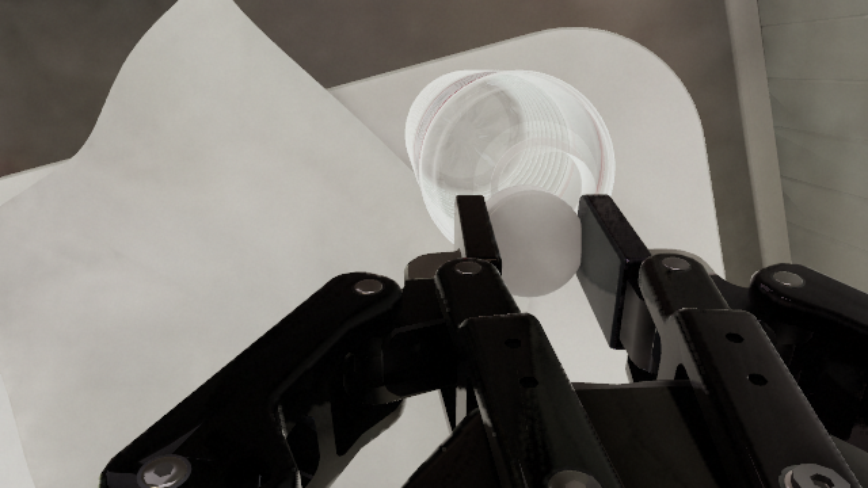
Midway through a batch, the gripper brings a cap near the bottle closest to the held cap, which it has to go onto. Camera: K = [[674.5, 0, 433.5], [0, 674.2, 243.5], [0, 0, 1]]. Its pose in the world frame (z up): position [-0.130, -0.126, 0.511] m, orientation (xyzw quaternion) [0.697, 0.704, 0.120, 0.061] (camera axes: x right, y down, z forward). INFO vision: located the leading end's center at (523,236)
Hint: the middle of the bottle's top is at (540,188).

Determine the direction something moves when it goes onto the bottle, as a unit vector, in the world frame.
[0.00, 0.00, -1.00]
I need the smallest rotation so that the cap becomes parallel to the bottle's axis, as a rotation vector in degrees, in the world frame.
[-3, 5, 0]
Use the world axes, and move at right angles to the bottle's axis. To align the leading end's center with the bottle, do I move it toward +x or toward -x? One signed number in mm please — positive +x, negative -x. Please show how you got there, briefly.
Move to the right ≈ 7.8 mm, along [-0.02, 1.00, 0.00]
Move toward the bottom of the picture ≈ -10.0 mm, along [1.00, 0.02, 0.00]
x: 7.8 × -0.02 + -10.0 × 1.0 = -10.2 mm
Answer: -10.2
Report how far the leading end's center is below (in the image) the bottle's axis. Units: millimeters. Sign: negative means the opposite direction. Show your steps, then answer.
Leading end at (523,236), bottle at (540,188)
Gap along the axis ≈ 15.0 mm
Pushed straight on, it lands at (512,224)
Its miss has a component of 34.9 px toward the bottom of the picture
Scale that way ≈ 3.47 px/mm
Offset = 34.9 / 3.47 = 10.1 mm
Answer: +10.1
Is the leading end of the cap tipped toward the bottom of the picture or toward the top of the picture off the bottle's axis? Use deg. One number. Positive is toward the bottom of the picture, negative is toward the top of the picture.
+5
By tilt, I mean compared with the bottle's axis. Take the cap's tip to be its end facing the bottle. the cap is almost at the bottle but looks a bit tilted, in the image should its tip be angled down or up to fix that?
its tip should be angled up.
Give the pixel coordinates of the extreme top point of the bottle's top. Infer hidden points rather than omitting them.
(543,137)
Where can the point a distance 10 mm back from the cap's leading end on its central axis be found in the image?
(529,243)
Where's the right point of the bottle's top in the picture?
(591,188)
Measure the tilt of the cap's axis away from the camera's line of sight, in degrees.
13
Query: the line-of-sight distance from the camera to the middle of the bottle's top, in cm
19.3 cm
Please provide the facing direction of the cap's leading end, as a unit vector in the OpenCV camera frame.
[-0.03, -0.17, 0.99]
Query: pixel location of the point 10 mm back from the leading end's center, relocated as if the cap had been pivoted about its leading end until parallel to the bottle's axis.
(531,246)
